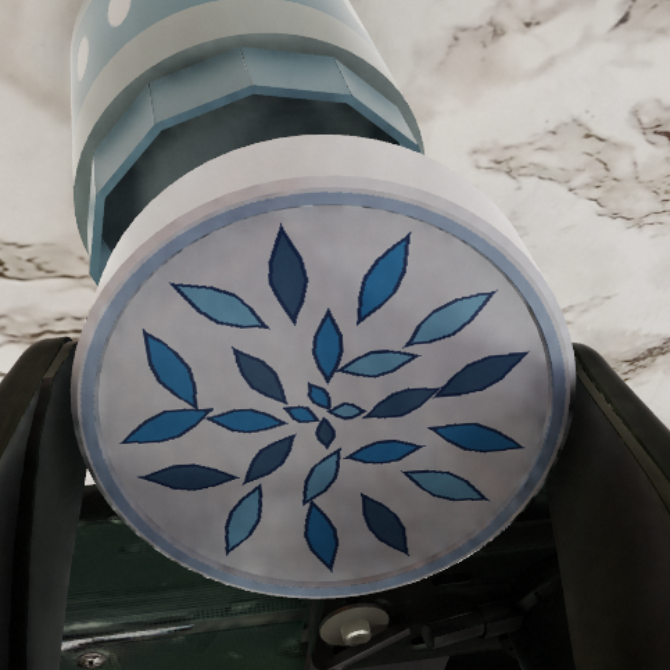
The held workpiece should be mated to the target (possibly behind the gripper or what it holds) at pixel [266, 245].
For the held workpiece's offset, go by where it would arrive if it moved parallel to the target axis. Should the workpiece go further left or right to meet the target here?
left
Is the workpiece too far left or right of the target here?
right
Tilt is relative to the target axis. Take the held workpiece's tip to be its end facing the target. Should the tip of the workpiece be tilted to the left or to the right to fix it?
The tip should be tilted to the left.
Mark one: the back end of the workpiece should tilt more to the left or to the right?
right
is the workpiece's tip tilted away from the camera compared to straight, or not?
yes
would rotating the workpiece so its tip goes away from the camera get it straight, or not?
no
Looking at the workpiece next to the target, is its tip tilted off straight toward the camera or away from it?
Its tip is tilted off away from the camera.
